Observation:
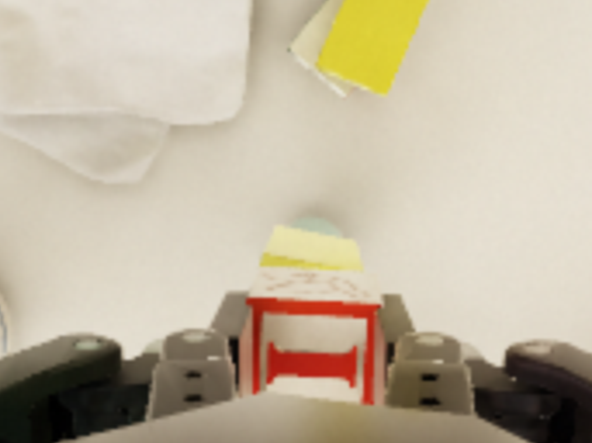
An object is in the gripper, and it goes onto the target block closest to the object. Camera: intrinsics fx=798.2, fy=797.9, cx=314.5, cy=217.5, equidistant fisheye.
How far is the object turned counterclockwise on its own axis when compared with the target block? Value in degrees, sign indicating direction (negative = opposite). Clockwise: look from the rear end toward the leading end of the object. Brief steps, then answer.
Across its leading end, its midline runs from (257, 322) to (373, 328)
Matched to the target block, that would run from (258, 314) to (372, 336)
So it's rolled about 9° counterclockwise
=> 9
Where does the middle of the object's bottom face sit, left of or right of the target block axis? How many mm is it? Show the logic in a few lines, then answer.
Leading end at (315, 325), target block at (303, 313)
Gap along the axis ≈ 19.5 mm
Pushed straight on, it lands at (315, 307)
Its miss has a component of 11.9 px right
Scale that way ≈ 3.58 px/mm
Offset = 11.9 / 3.58 = 3.3 mm
=> right, 3.3 mm
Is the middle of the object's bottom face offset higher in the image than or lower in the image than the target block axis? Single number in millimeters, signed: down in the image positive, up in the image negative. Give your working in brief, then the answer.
Leading end at (315, 325), target block at (303, 313)
Gap along the axis ≈ 19.5 mm
Pushed straight on, it lands at (315, 307)
Its miss has a component of 5.9 px up in the image
Scale that way ≈ 3.47 px/mm
Offset = 5.9 / 3.47 = 1.7 mm
=> -1.7
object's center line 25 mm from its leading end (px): (312, 358)
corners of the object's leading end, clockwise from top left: (259, 265), (377, 272), (369, 382), (255, 376)
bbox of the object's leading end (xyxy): [255, 265, 377, 382]
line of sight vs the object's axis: 17°
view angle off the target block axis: 14°
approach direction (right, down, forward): [0.00, -0.13, 0.99]
